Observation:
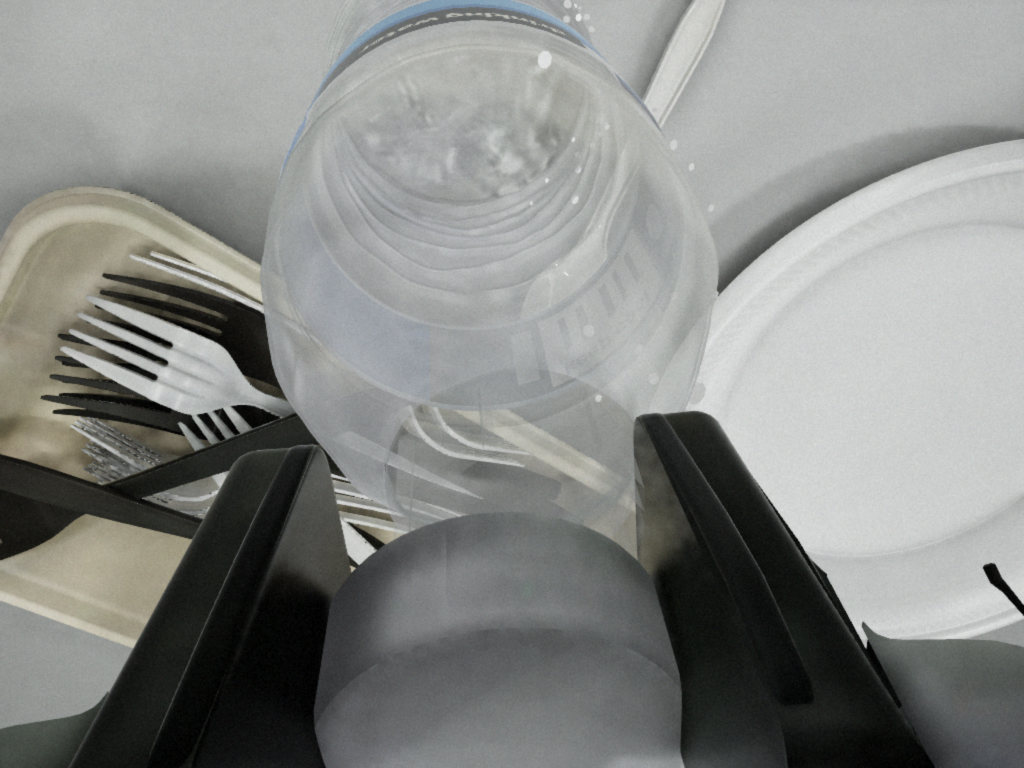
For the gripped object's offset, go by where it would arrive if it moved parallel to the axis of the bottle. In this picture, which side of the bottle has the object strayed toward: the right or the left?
It has strayed toward the left.
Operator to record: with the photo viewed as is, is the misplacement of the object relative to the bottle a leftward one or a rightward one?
Leftward
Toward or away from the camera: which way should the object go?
Toward the camera
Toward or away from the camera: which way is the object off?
Away from the camera
